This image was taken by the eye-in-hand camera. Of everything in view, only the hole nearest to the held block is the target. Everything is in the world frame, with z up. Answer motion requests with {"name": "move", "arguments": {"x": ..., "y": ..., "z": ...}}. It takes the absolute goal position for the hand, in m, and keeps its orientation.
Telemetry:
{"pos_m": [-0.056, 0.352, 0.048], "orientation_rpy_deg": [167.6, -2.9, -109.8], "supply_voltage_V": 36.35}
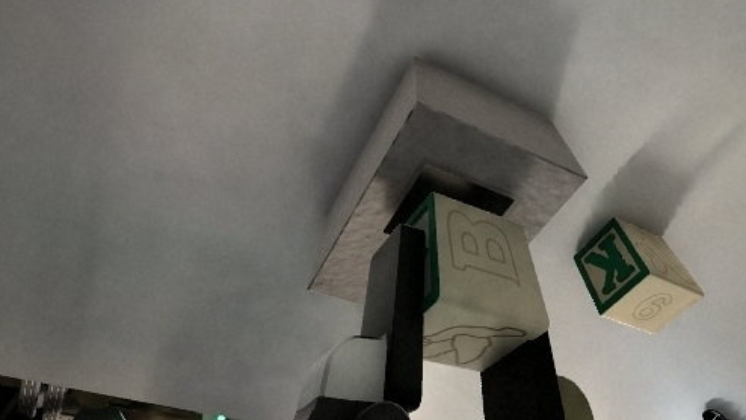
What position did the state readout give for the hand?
[-0.056, 0.352, 0.048]
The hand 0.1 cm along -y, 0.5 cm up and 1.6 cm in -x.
{"name": "move", "arguments": {"x": -0.072, "y": 0.351, "z": 0.053}}
